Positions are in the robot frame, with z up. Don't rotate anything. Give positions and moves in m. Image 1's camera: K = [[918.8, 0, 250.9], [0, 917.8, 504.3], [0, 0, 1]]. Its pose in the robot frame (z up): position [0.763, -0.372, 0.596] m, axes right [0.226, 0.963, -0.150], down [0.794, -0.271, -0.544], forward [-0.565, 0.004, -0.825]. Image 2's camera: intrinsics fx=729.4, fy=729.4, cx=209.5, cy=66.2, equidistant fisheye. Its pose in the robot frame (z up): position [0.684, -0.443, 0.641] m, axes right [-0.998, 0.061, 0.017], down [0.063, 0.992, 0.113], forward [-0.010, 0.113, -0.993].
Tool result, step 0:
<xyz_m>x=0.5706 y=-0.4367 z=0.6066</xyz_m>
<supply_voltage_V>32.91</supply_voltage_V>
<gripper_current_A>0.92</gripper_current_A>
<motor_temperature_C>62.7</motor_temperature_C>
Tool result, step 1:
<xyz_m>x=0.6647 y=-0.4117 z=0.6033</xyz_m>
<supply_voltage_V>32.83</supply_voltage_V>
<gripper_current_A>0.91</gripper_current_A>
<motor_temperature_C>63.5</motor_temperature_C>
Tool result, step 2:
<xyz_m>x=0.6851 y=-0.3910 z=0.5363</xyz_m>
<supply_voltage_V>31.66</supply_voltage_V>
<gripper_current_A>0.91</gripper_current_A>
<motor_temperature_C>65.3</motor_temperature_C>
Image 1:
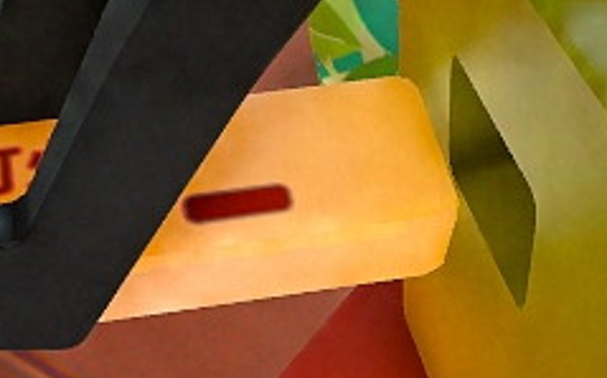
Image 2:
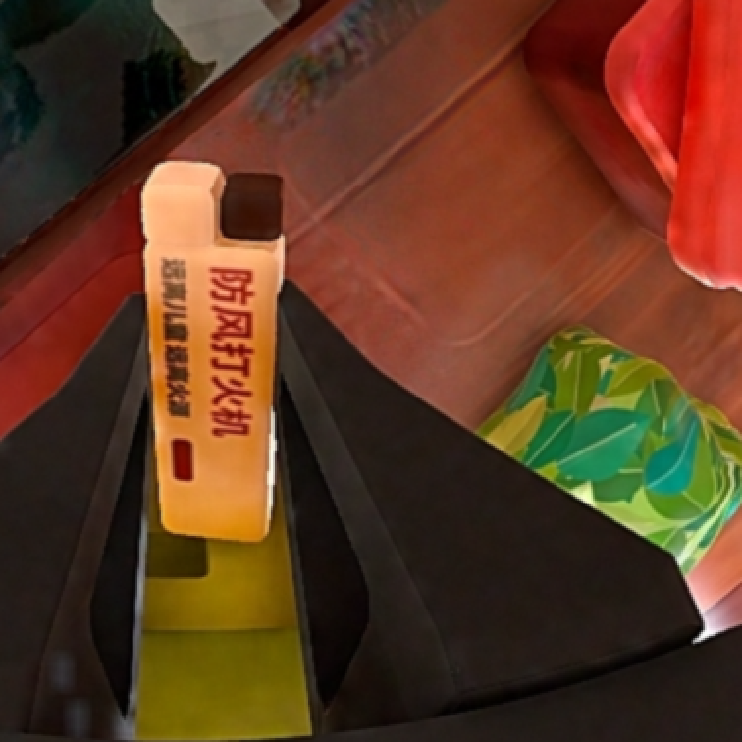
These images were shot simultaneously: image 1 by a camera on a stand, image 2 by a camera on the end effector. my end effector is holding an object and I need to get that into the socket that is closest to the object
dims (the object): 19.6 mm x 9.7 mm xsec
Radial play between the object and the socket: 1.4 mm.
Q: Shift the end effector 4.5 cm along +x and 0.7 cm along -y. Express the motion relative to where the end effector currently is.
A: x=0.0450 y=-0.0070 z=0.0000
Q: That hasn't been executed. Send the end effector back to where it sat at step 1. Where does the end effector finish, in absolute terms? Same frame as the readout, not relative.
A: x=0.6647 y=-0.4117 z=0.6033
